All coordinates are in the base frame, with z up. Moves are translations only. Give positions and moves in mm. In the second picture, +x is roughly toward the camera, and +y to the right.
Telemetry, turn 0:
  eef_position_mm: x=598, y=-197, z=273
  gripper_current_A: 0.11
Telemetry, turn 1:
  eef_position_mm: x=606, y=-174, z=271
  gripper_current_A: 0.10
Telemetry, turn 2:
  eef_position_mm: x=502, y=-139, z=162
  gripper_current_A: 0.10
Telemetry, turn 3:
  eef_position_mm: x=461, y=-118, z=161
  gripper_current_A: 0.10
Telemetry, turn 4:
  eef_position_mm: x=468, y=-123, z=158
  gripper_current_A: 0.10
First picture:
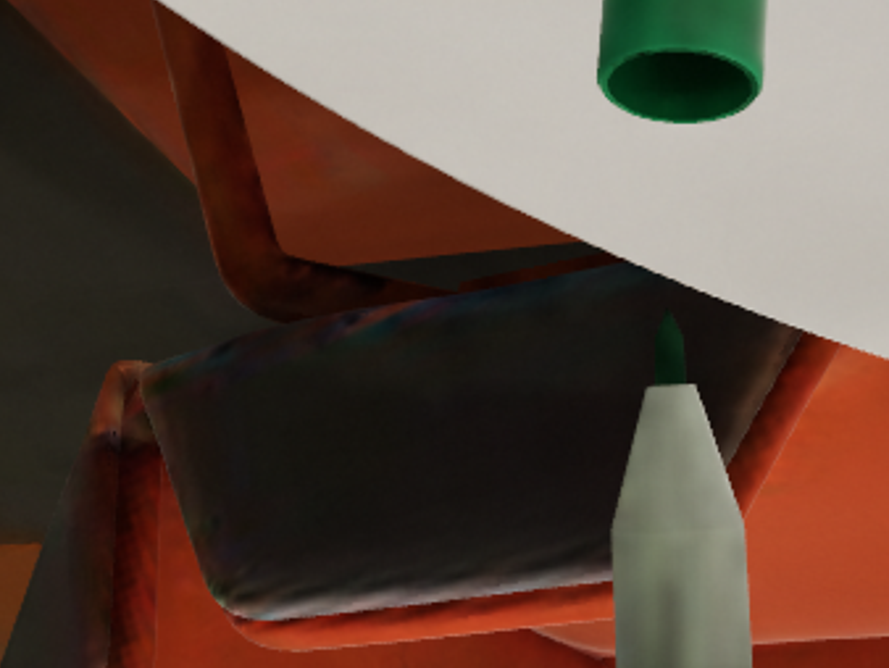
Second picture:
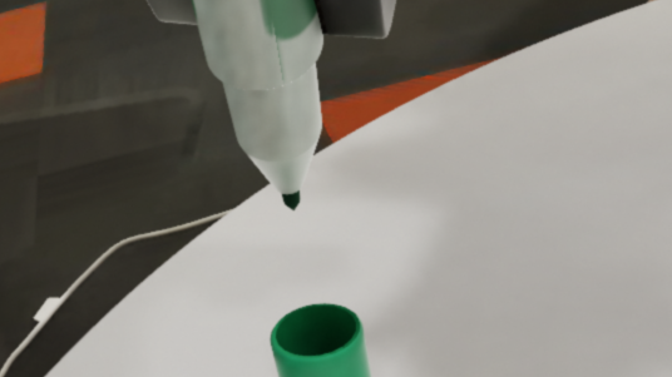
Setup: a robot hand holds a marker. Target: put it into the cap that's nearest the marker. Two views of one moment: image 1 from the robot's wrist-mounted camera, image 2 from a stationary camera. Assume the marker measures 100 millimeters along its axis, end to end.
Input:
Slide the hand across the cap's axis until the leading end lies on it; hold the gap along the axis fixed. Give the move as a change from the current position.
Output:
x=0, y=0, z=0
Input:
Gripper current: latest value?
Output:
0.10 A
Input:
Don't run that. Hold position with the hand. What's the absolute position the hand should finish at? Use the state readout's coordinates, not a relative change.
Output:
x=468, y=-123, z=158
